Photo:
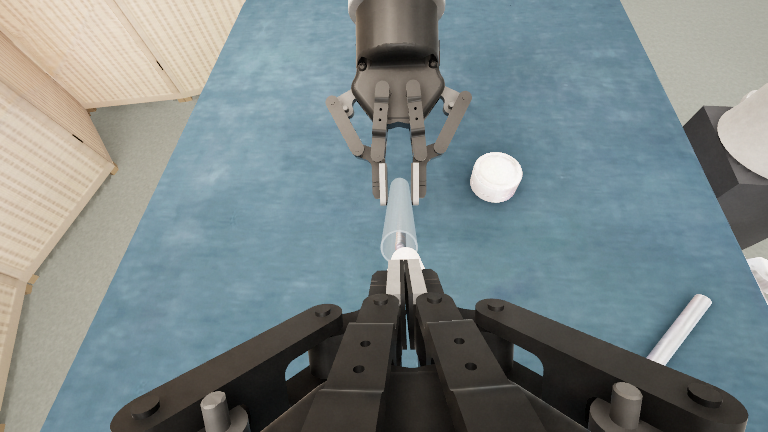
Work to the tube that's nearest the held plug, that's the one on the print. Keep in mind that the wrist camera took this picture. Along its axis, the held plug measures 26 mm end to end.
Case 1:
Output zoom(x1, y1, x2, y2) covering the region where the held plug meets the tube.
zoom(350, 200, 450, 300)
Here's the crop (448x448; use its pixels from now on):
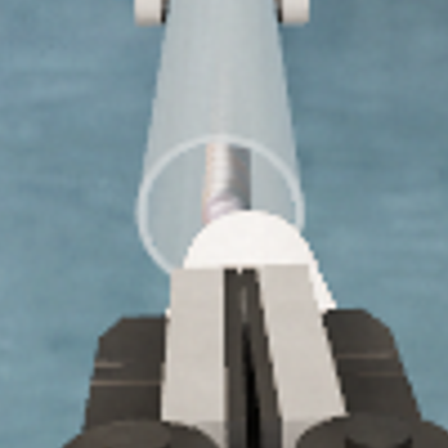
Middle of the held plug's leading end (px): (249, 268)
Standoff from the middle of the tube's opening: 10.6 mm
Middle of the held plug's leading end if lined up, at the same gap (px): (220, 245)
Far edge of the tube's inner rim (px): (222, 284)
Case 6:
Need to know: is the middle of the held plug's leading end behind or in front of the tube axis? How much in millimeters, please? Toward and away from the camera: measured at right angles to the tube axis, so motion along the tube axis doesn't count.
Behind, 3.0 mm
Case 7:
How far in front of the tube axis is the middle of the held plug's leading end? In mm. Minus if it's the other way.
-3.0
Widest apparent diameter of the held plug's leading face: 128 px
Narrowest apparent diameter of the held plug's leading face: 117 px
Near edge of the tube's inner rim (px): (217, 144)
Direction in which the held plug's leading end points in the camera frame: [0.04, -0.28, 0.96]
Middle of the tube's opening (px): (220, 215)
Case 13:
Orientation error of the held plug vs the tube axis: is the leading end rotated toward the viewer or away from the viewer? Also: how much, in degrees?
Toward, 2°
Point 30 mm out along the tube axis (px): (220, 312)
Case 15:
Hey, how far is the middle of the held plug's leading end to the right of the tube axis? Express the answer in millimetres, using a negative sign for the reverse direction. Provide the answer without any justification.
3.3
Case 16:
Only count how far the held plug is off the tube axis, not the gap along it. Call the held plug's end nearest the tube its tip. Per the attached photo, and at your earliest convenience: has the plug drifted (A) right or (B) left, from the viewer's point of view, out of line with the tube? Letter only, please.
A
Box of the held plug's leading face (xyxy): [185, 209, 313, 326]
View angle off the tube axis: 20°
